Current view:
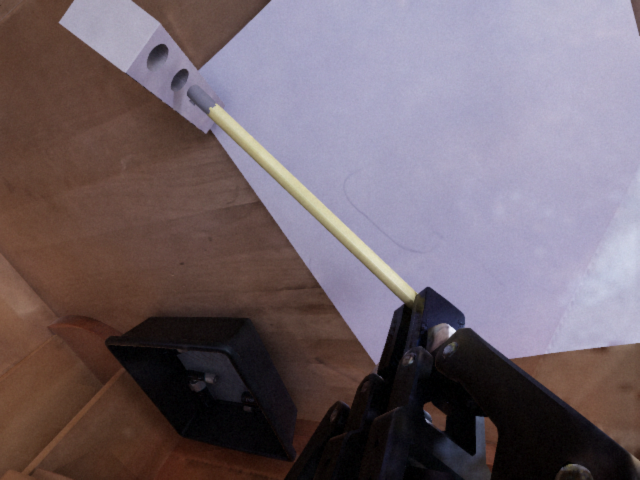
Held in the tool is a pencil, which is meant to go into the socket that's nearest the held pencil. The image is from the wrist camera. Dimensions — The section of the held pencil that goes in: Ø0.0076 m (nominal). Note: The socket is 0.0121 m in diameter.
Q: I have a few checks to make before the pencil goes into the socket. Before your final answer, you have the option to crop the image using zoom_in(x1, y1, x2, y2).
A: zoom_in(150, 20, 270, 140)
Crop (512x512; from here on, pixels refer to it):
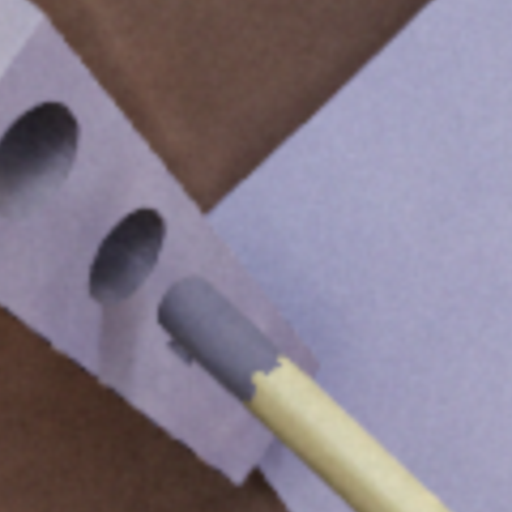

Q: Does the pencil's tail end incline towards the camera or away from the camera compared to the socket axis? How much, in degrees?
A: towards, 9°

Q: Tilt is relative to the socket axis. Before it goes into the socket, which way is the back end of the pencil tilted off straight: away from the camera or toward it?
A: The back end is tilted 9° toward the camera.

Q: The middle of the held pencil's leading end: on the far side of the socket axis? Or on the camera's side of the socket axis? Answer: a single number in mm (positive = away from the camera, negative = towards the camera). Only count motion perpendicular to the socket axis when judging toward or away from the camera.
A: -0.5

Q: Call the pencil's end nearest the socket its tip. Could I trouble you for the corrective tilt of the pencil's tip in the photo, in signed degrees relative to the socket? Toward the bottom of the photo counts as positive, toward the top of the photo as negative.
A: +6°

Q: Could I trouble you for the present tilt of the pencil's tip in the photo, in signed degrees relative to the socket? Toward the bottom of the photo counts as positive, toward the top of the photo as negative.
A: -6°

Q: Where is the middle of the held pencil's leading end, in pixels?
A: [180, 300]

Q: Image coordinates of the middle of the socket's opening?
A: [127, 257]

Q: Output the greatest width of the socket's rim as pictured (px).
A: 110 px

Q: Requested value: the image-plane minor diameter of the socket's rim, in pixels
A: 57 px

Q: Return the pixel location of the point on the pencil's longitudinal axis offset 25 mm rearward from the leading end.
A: [339, 451]

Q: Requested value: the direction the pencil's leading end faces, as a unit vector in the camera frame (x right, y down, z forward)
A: [-0.72, -0.69, 0.08]

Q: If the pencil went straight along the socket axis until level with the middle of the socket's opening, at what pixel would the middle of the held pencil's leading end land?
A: [124, 257]

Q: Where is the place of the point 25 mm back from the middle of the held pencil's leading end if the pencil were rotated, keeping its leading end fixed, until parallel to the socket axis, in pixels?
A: [365, 441]

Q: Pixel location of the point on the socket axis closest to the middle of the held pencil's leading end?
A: [183, 300]
